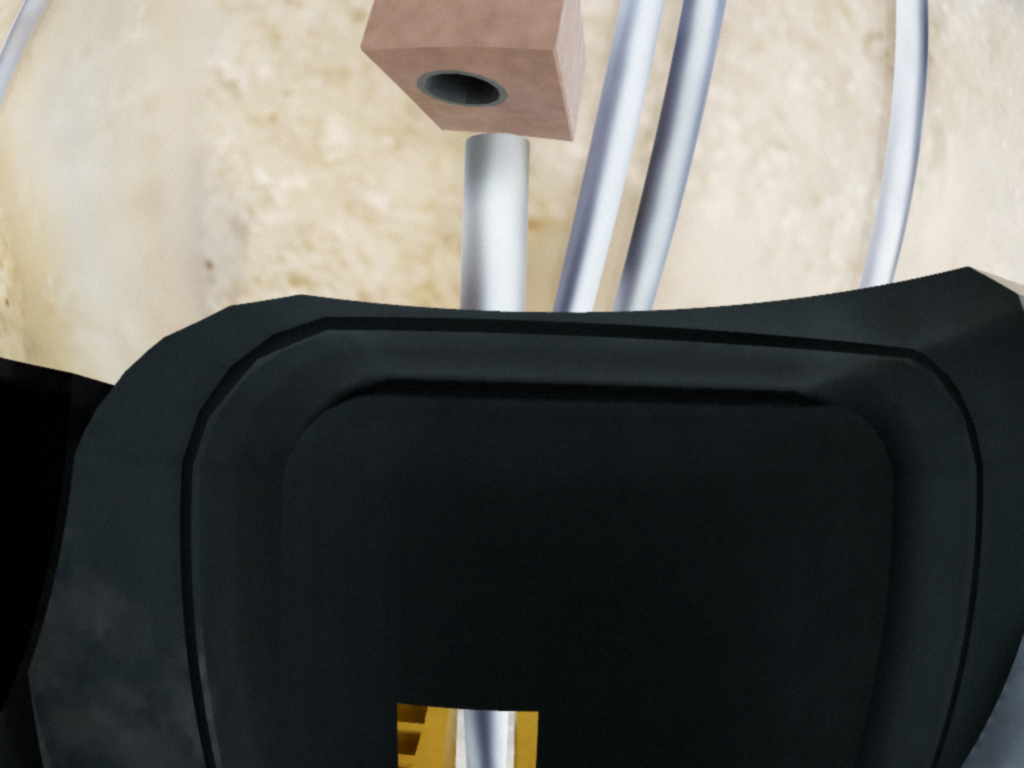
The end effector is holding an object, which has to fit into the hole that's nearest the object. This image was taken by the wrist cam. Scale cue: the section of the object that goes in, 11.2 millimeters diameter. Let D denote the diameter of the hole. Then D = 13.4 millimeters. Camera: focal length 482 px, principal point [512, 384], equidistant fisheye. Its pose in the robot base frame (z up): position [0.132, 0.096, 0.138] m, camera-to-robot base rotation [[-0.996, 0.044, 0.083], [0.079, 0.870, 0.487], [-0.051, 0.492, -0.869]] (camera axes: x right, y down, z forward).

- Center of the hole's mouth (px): [461, 90]
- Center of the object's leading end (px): [497, 142]
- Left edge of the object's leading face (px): [465, 140]
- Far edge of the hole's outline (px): [460, 103]
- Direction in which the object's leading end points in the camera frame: [0.03, -0.98, -0.20]
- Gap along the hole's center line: 8.4 mm
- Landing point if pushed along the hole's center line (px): [505, 100]
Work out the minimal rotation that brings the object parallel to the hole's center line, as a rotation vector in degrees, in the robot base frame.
[1, 2, -7]
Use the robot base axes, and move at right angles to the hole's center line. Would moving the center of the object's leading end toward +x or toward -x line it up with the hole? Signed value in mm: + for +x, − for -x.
7.4
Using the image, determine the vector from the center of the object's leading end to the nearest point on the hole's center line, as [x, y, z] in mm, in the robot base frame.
[7.4, -2.6, 2.3]
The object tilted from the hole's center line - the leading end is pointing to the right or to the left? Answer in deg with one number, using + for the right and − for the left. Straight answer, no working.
-8
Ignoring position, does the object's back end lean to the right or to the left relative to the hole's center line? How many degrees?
8° right
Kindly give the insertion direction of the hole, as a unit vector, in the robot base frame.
[-0.22, -0.92, -0.33]
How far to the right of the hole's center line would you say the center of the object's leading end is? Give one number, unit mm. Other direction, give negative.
8.0
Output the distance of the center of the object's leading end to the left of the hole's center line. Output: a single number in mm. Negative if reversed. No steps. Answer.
-8.0
